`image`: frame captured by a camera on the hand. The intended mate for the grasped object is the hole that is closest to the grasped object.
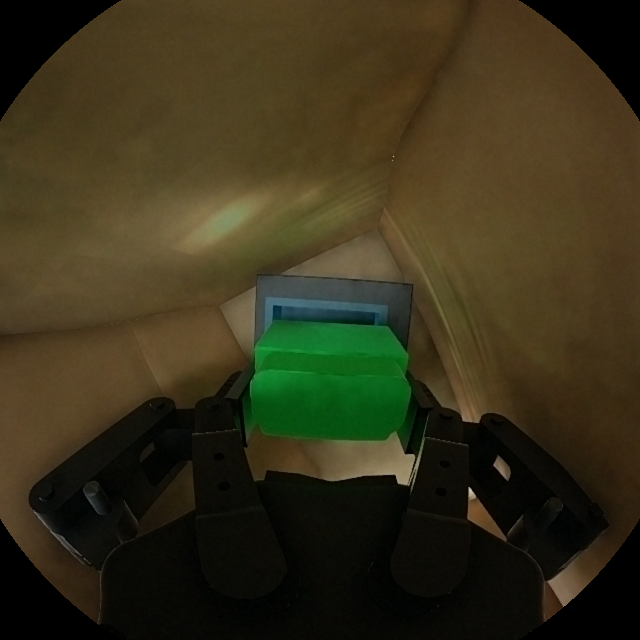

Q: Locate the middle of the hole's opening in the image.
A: [321, 359]
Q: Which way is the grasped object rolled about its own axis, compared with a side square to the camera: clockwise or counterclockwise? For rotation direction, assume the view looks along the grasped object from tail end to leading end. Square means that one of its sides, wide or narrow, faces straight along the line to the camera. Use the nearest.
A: Clockwise
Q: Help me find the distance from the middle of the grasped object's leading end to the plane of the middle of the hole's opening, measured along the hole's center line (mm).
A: 9.0 mm
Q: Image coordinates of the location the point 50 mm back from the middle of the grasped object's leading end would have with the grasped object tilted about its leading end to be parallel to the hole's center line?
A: [316, 414]
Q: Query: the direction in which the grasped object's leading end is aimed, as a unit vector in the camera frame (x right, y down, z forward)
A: [0.03, -0.28, 0.96]
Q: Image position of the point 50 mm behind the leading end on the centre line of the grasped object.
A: [327, 431]
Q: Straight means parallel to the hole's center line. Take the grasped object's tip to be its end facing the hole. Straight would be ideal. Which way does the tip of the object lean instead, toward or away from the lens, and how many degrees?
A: Toward the lens, 8°
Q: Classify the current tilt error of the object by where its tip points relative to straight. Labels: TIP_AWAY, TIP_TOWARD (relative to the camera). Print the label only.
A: TIP_TOWARD
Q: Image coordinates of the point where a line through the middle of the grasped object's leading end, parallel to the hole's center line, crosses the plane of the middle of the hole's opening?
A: [329, 368]
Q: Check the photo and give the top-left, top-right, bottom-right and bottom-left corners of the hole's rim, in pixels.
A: [273, 305], [379, 312], [368, 408], [270, 398]
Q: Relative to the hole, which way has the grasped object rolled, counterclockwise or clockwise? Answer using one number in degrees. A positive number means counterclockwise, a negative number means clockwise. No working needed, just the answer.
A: 0
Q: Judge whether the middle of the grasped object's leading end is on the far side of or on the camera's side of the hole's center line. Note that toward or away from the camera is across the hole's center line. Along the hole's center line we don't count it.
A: Far side
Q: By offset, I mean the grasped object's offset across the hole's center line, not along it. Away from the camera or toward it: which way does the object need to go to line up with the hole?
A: toward
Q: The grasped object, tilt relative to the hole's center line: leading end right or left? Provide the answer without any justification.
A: Left
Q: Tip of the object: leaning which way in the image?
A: Left
